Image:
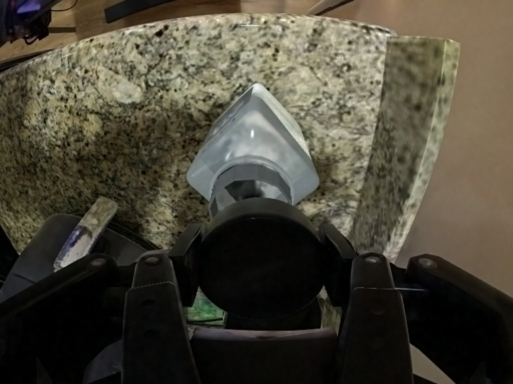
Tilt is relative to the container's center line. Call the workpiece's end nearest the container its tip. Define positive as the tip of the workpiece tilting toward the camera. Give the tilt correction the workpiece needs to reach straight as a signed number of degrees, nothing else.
12

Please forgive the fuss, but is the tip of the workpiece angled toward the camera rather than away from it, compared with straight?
No

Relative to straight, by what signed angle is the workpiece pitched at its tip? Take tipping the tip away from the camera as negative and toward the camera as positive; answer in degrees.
-12°

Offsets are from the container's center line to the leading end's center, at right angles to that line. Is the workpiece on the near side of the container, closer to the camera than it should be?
Yes

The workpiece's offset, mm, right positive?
6 mm

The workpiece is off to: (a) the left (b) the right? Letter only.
b

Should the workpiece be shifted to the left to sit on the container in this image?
Yes
